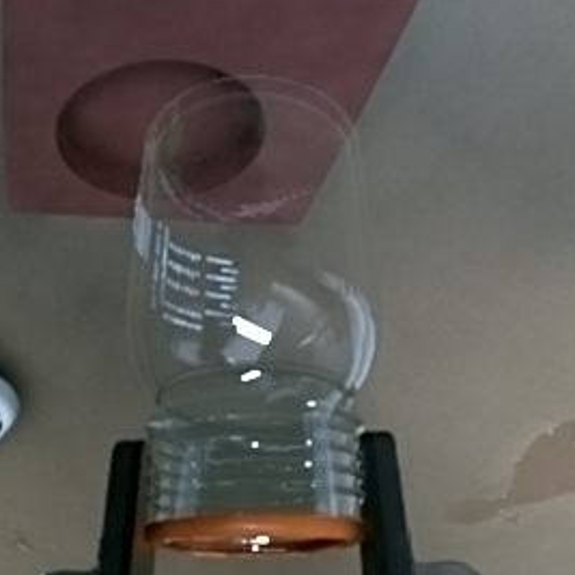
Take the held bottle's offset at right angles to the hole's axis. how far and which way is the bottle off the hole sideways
23.7 mm right
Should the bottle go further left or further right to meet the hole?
left
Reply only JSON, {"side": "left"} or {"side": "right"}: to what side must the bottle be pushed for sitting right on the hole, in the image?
{"side": "left"}
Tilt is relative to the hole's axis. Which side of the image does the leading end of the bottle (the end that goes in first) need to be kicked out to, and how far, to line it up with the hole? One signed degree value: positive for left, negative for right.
7°
